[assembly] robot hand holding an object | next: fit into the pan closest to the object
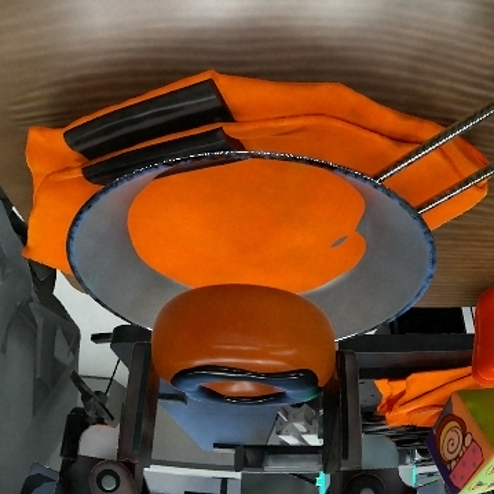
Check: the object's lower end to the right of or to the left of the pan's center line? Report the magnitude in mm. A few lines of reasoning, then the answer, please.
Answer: Leading end at (245, 317), pan at (250, 289)
Gap along the axis ≈ 14.6 mm
Pushed straight in, it lands at (247, 280)
Its miss has a component of 3.6 px to the left
Scale that way ≈ 2.74 px/mm
Offset = 3.6 / 2.74 = 1.3 mm
Answer: 1.3 mm left
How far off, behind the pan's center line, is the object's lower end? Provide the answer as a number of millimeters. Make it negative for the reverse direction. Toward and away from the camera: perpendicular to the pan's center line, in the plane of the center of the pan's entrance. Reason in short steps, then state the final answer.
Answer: Leading end at (245, 317), pan at (250, 289)
Gap along the axis ≈ 14.6 mm
Pushed straight in, it lands at (247, 280)
Its miss has a component of 8.8 px toward the viewer
Scale that way ≈ 1.31 px/mm
Offset = 8.8 / 1.31 = 6.7 mm
Answer: -6.7
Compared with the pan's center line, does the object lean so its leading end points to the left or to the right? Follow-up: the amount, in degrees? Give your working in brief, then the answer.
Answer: Leading end at (245, 317)
20 mm back along its center line: (242, 374)
If it were straight, that would be at (242, 374)
The difference has a component of 0.5 px to the right
At about 3.11 px/mm, that's 0.5 / 3.11 = 0.2 mm
Its rear end leans asin(0.2 / 20) = 1° that way, so its leading end points to the left
Answer: 1° left
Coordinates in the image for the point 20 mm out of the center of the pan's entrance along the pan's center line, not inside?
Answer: (248, 339)
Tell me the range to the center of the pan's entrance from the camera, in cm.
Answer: 15.1 cm
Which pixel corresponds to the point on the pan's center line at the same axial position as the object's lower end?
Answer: (248, 325)
